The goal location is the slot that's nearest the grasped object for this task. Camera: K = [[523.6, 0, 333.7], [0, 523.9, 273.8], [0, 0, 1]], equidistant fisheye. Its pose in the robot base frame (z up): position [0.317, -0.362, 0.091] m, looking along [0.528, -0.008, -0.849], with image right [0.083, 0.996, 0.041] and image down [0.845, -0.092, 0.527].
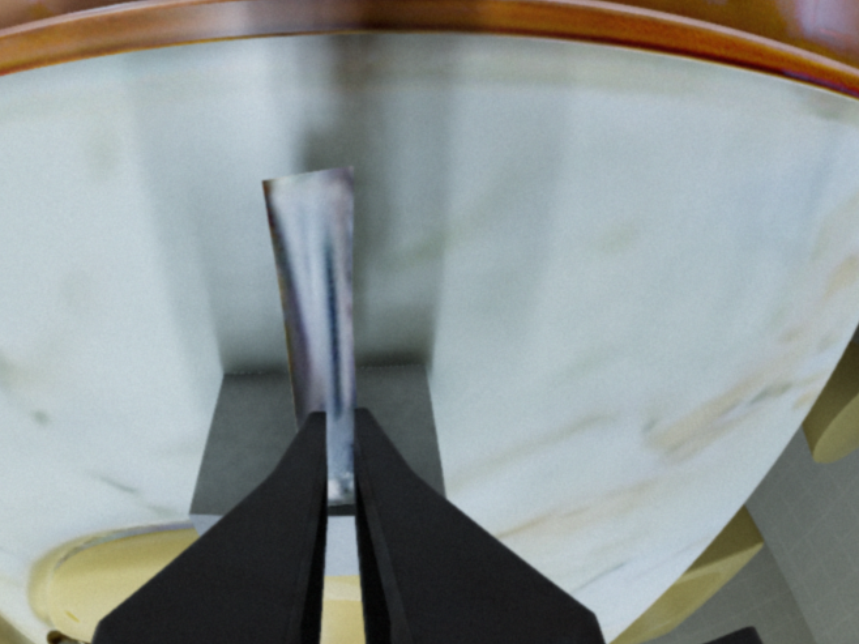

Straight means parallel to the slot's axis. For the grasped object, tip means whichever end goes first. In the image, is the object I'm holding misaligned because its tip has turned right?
No
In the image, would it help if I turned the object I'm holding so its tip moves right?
Yes
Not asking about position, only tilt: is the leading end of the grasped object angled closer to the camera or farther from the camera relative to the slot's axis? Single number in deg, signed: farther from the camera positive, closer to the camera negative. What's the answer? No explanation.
-12
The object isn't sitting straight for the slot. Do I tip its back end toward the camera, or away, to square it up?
Toward
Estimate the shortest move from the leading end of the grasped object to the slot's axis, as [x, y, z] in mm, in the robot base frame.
[0.0, 0.1, -4.7]
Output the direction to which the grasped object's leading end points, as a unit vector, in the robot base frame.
[0.98, -0.03, 0.21]
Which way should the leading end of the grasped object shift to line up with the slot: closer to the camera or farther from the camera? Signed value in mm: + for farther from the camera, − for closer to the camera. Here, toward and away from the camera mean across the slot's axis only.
+4.6
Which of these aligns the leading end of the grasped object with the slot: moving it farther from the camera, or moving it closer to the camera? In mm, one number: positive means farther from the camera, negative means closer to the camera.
+4.6
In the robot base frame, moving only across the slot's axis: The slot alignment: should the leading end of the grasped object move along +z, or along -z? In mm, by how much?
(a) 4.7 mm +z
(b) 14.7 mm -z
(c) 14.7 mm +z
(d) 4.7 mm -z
d
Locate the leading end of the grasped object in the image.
(335, 506)
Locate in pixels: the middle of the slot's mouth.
(335, 497)
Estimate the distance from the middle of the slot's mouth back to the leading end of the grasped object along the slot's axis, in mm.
3.0
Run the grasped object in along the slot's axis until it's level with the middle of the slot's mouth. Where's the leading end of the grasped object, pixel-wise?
(336, 512)
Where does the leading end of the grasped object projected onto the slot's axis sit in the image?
(334, 491)
